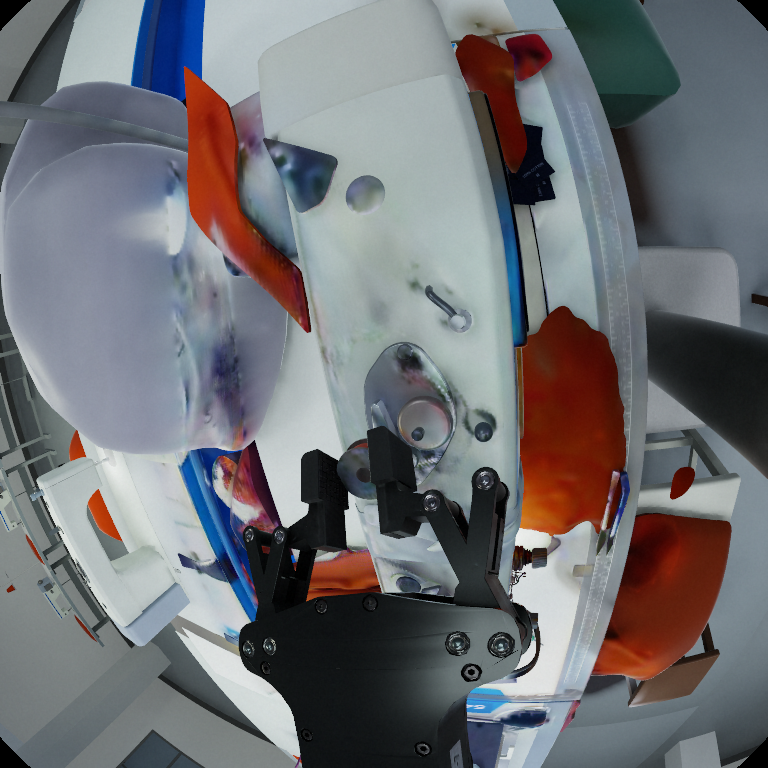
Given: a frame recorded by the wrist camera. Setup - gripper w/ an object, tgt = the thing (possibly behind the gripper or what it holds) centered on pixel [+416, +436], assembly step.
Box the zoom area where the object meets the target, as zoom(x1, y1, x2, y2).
zoom(330, 380, 470, 520)
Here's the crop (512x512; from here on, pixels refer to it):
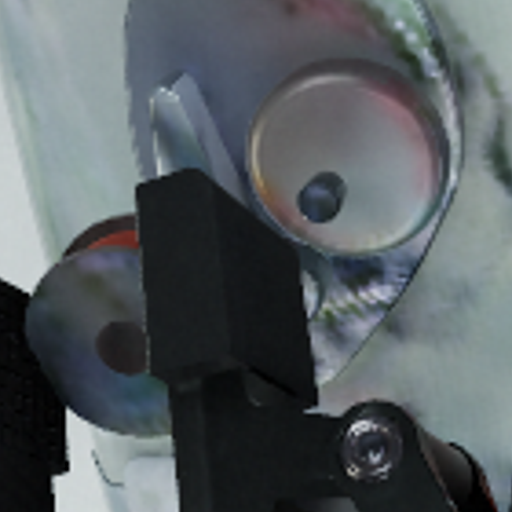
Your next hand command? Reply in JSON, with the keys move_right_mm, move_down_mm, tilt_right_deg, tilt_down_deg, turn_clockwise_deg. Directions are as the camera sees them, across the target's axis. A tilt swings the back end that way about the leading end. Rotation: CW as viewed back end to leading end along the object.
{"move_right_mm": 8.4, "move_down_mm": 2.2, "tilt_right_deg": -4, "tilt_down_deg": -1, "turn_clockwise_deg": 0}
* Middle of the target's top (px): [317, 205]
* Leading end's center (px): [153, 306]
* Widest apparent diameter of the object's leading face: 207 px
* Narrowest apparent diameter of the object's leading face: 171 px
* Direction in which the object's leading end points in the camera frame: [0.25, -0.28, 0.93]
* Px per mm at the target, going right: 7.9
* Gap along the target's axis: 34.9 mm
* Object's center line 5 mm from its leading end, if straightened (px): [136, 328]
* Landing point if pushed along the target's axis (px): [252, 180]
